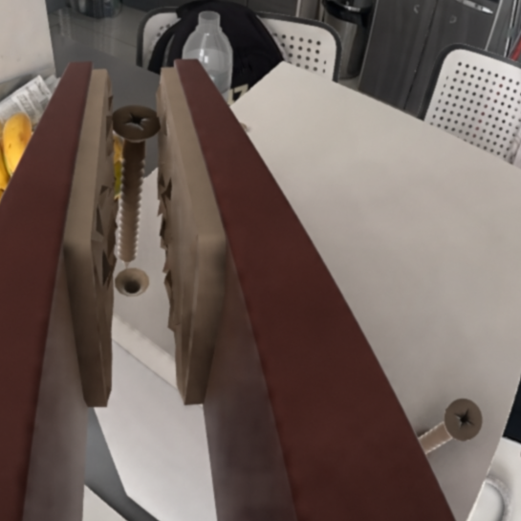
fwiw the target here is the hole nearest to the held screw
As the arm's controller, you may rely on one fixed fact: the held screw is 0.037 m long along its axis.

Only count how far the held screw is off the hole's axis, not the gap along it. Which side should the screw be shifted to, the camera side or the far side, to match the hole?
The far side, 5.1 mm.

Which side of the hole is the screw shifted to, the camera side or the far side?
The camera side, 5.1 mm.

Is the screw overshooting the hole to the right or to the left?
left

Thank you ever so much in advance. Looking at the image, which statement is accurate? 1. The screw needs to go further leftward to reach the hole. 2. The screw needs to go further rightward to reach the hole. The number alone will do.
2

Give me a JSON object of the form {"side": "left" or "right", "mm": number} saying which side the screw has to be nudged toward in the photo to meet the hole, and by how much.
{"side": "right", "mm": 0.9}

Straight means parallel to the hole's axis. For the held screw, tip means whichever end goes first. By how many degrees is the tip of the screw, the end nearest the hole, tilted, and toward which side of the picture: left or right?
5° to the left

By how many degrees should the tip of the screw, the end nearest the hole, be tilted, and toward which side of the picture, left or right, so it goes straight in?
5° to the right
